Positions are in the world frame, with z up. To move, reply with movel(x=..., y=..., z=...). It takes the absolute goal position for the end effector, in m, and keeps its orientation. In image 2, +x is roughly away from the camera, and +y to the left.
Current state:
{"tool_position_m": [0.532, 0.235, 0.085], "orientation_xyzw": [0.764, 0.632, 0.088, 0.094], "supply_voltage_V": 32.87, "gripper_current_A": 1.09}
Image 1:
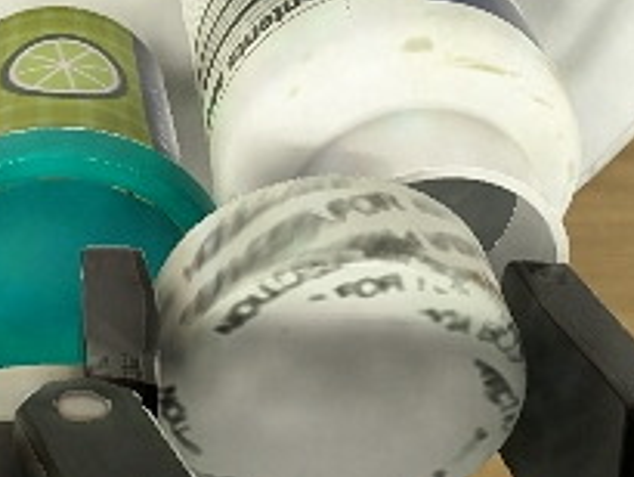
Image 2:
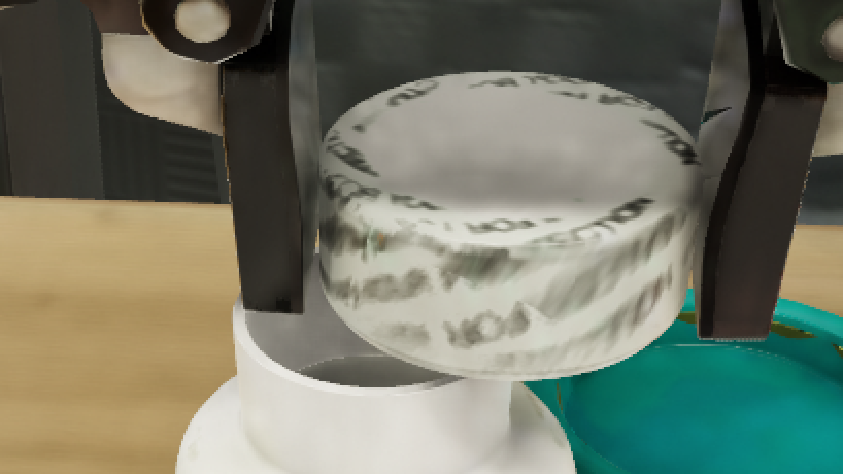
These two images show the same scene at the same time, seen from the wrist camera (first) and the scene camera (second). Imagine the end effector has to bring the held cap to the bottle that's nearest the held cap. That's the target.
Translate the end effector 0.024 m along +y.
movel(x=0.532, y=0.259, z=0.085)
